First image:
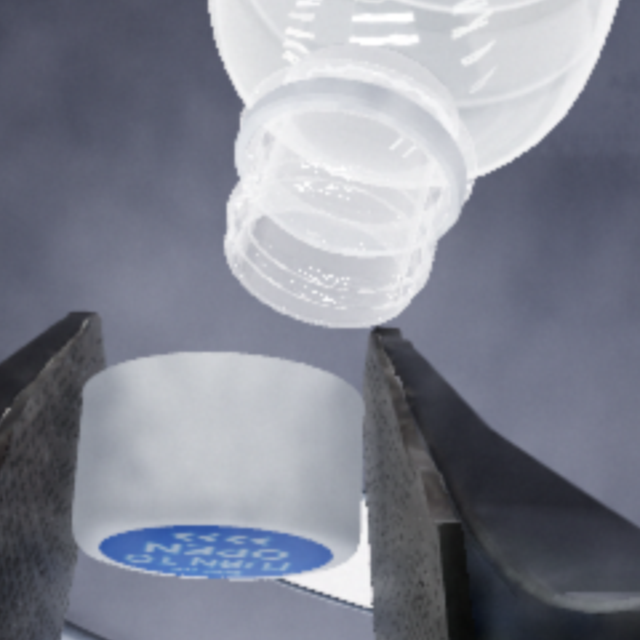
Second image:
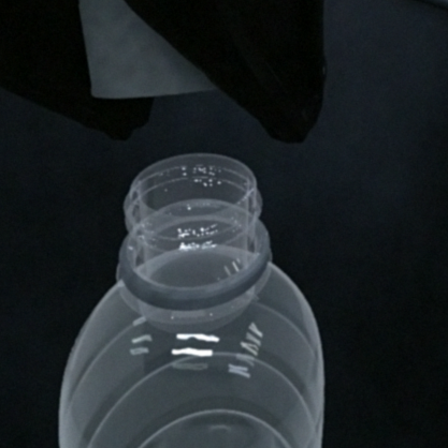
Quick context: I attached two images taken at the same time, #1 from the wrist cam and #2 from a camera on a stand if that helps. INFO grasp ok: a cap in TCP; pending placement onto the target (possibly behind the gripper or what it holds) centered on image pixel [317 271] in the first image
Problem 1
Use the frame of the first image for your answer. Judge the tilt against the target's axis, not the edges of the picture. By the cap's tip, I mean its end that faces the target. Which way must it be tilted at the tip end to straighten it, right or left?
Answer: right

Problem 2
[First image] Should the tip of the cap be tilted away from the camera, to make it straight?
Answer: Yes

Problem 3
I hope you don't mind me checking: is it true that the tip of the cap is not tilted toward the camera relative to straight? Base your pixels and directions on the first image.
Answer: No

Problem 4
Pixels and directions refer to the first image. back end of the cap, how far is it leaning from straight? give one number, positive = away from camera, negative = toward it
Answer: +9°

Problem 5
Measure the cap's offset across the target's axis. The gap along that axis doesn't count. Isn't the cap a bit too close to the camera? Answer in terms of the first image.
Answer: Yes

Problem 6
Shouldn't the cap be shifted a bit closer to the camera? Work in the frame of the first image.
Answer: No

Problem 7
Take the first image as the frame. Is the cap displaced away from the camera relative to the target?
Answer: No

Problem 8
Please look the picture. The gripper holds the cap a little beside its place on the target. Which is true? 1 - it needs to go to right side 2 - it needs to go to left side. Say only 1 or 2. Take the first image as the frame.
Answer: 1
